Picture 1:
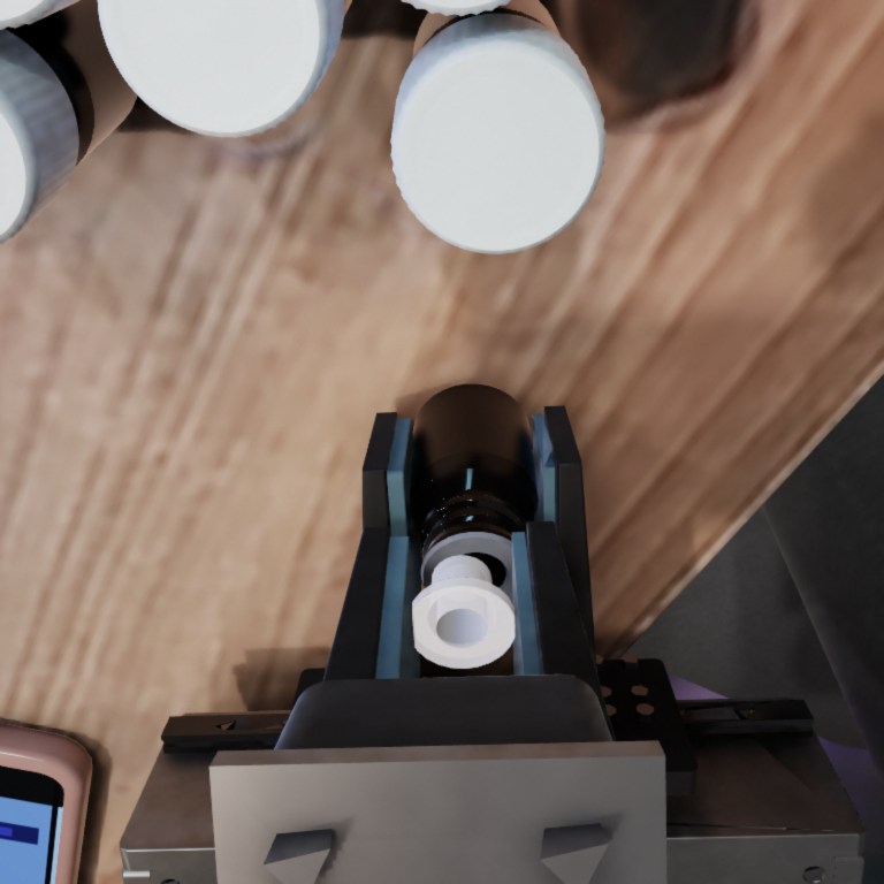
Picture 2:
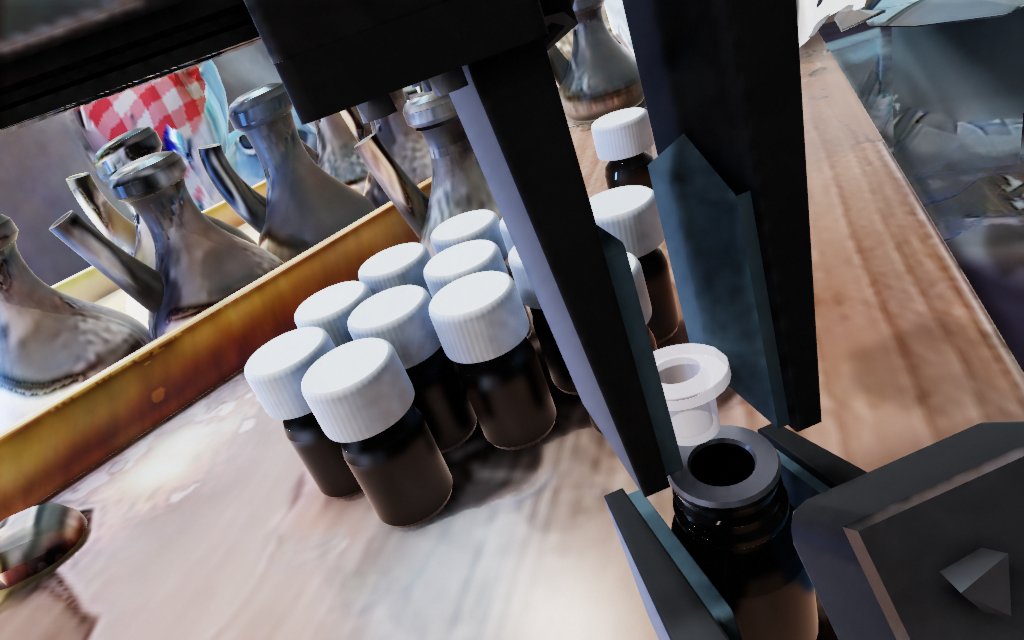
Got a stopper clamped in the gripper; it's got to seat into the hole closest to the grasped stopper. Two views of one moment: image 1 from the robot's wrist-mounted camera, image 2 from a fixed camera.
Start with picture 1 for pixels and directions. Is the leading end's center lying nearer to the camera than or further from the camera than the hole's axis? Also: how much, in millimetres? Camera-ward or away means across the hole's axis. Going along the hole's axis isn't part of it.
4.7 mm nearer
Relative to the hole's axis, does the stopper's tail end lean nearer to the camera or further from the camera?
Nearer
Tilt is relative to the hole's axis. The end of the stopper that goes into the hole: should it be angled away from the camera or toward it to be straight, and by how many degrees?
Toward the camera, 5°
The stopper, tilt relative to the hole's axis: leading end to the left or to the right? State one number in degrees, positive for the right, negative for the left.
0
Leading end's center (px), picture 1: x=461, y=578
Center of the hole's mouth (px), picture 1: x=475, y=577
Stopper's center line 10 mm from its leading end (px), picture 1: x=462, y=618
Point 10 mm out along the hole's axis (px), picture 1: x=476, y=618
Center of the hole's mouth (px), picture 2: x=721, y=461
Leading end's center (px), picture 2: x=691, y=428
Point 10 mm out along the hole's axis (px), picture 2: x=712, y=417
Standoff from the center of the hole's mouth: 5.3 mm
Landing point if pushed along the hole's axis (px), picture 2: x=696, y=450
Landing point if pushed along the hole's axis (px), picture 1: x=461, y=557
